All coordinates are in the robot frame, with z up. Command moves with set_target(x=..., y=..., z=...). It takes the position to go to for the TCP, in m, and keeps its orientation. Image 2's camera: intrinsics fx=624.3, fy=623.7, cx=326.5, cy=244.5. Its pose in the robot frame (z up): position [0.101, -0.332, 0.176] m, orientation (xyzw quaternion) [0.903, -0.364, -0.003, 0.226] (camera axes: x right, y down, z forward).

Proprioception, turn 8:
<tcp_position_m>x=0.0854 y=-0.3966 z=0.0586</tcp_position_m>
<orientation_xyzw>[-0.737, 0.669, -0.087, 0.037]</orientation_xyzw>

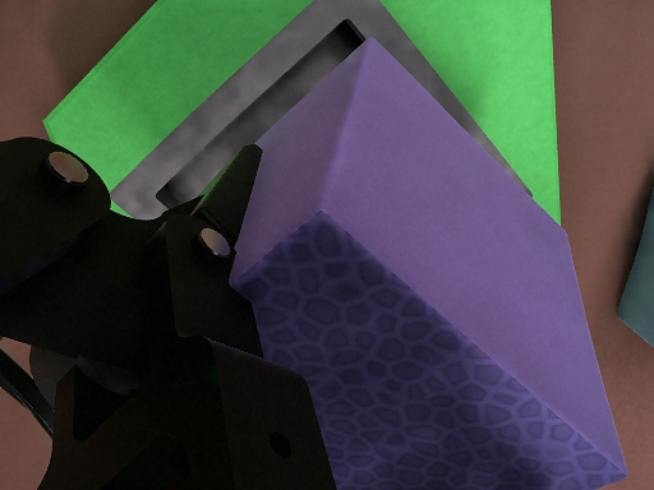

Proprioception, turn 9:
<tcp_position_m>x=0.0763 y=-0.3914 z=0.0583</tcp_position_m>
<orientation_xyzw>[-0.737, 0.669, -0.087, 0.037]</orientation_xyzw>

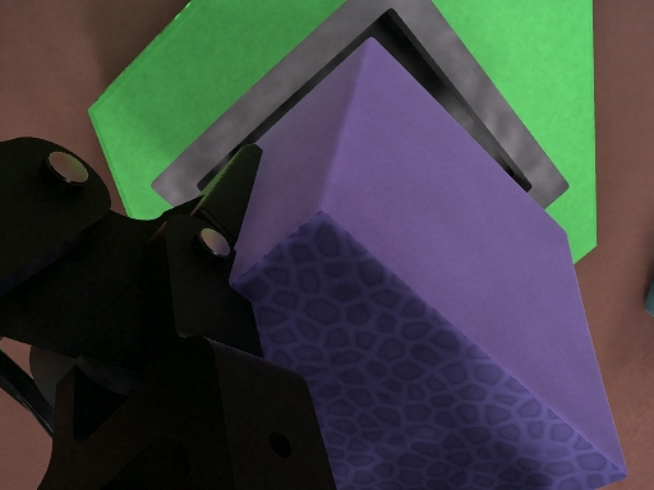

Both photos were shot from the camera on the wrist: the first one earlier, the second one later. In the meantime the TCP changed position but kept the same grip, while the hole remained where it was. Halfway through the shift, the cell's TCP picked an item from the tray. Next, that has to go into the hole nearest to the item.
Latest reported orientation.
[-0.737, 0.669, -0.087, 0.037]

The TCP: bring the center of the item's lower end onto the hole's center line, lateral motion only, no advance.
set_target(x=0.0808, y=-0.3957, z=0.0583)

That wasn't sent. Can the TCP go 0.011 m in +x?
set_target(x=0.0873, y=-0.3914, z=0.0583)

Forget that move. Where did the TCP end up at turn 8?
x=0.0854 y=-0.3966 z=0.0586

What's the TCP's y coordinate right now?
-0.3914 m
